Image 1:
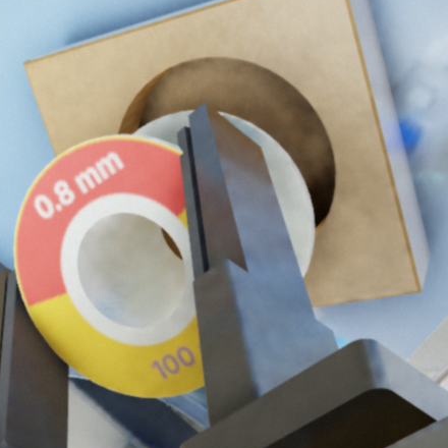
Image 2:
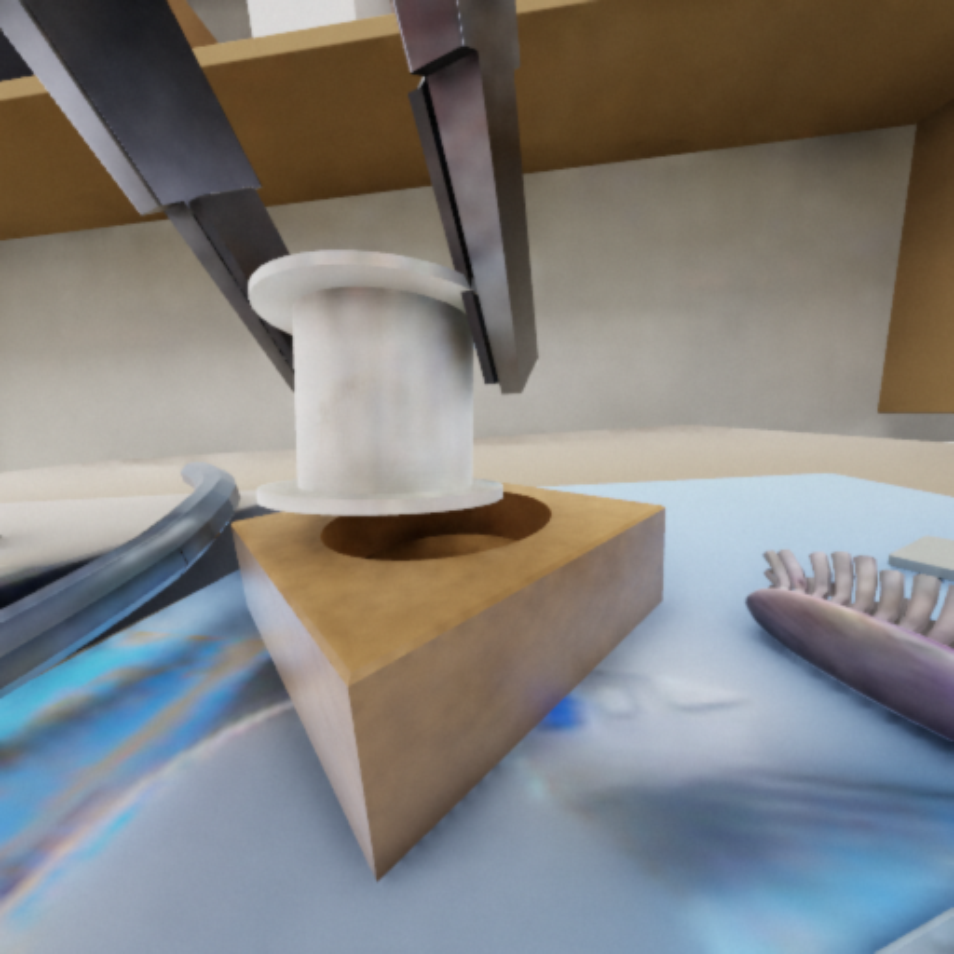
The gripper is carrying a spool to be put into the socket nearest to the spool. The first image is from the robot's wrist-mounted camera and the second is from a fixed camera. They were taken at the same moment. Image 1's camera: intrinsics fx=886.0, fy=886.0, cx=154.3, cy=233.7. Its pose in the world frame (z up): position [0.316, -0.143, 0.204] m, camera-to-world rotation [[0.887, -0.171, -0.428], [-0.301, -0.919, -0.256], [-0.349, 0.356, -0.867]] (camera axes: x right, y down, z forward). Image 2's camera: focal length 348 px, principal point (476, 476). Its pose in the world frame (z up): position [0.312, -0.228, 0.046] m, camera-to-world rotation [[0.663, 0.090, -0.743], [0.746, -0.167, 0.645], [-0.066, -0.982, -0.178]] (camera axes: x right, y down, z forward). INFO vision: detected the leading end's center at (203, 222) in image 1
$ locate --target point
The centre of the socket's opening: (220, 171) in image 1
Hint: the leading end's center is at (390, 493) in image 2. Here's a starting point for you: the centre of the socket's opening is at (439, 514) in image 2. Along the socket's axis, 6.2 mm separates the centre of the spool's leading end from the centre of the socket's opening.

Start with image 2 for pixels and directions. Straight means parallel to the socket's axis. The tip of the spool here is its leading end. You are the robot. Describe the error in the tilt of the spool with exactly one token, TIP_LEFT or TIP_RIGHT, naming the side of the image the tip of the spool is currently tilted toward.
TIP_LEFT
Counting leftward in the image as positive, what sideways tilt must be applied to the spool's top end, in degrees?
5°
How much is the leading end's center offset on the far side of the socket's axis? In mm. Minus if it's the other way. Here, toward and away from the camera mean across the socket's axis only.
0
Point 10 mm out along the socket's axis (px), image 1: (207, 185)
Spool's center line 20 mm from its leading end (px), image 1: (168, 246)
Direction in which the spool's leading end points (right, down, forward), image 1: [0.40, -0.24, 0.88]
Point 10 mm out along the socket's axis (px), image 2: (435, 472)
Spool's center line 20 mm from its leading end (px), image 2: (389, 402)
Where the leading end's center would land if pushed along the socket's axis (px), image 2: (393, 520)
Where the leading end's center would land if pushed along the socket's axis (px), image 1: (211, 213)
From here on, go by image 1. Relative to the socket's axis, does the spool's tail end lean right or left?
Left
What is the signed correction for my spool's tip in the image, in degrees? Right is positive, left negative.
-3°
